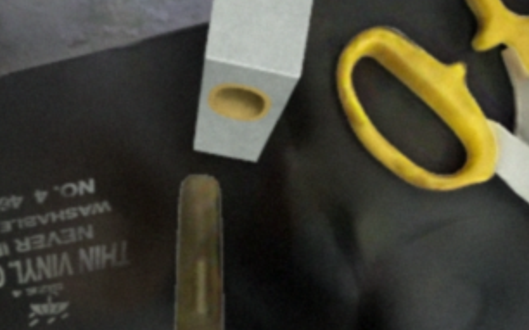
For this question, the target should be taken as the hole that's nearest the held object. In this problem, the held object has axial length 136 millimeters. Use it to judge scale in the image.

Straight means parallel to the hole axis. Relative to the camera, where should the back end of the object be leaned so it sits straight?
Away from the camera
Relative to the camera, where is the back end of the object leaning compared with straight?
Toward the camera
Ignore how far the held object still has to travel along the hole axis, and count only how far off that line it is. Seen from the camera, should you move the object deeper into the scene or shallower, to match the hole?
Deeper
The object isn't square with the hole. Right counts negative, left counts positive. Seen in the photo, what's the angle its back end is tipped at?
-8°
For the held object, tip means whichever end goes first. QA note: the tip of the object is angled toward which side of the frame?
Left
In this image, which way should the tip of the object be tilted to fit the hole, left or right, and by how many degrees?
Right, 8 degrees
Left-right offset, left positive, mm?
8.4 mm
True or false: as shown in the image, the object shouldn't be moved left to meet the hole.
True
